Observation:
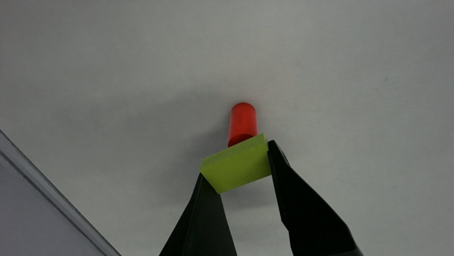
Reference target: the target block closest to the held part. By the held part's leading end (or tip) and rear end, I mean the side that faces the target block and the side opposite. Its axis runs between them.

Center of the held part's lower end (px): (240, 159)
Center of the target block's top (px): (243, 146)
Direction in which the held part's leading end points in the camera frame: [0.11, -0.48, 0.87]
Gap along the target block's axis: 15.8 mm
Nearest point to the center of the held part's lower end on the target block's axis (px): (243, 159)
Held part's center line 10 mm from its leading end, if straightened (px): (240, 169)
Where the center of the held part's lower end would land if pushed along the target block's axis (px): (240, 145)
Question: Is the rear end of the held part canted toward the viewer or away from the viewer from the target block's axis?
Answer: Toward
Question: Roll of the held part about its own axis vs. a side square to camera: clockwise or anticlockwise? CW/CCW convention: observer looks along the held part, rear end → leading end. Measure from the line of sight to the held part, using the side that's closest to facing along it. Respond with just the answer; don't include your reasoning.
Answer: Anticlockwise
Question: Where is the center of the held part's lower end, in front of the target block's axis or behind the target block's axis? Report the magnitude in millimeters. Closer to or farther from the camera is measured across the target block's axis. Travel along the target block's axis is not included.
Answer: In front, 0.5 mm
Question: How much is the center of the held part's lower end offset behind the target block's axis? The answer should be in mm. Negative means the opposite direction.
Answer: -0.5
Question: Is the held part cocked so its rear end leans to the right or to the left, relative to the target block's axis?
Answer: Left
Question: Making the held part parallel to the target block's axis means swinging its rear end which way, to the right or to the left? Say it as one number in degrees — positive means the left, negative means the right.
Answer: -3
